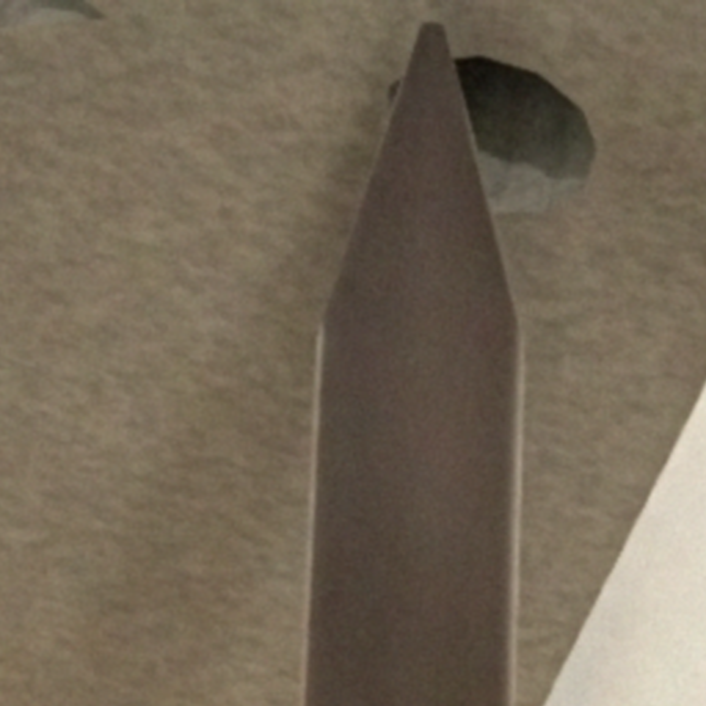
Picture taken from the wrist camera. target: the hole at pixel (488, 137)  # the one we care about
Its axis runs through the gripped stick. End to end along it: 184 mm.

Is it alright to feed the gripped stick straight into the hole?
No. Swing the gripped stick's rear end 11° left, pivoting on its leading end. Move the gripped stick 3.6 mm right and 7.7 mm to the far side. Then guide it straight in.

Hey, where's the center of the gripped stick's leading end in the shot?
(432, 24)

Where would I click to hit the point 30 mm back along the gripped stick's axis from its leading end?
(407, 684)

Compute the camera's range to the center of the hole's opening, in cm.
13.2 cm

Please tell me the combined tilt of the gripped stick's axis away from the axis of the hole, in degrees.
11°
